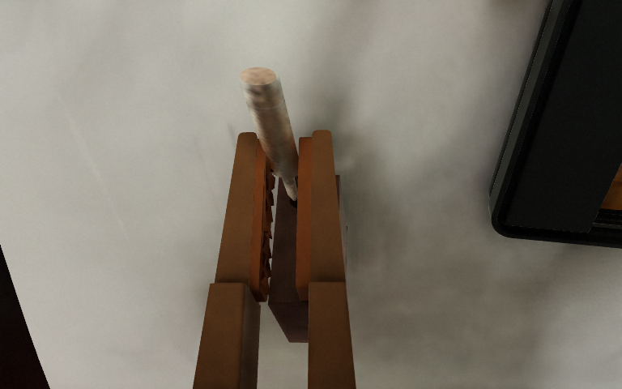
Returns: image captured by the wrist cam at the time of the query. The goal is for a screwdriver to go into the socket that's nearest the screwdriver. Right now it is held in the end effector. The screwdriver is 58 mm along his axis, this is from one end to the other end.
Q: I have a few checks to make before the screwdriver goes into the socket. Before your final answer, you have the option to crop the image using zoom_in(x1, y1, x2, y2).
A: zoom_in(220, 110, 380, 270)
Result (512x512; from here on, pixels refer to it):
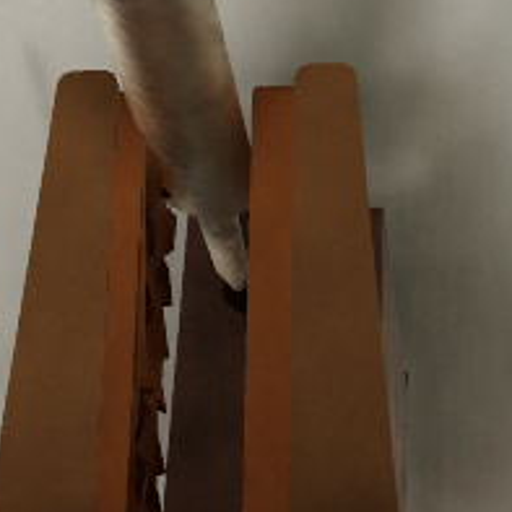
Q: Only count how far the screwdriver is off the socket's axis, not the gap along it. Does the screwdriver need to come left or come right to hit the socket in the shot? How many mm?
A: Right, 2 mm
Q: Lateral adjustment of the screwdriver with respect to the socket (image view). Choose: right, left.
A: Right
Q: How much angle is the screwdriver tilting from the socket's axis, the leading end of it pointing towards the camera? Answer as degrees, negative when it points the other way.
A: -6
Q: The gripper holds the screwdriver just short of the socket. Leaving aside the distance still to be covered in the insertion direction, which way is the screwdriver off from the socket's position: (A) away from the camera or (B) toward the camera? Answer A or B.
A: B
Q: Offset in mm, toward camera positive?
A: 3 mm
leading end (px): (238, 286)
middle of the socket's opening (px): (263, 292)
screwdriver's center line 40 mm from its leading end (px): (167, 49)
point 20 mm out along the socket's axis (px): (232, 176)
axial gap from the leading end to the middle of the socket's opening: 8 mm
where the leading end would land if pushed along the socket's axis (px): (251, 331)
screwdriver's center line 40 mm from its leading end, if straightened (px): (156, 1)
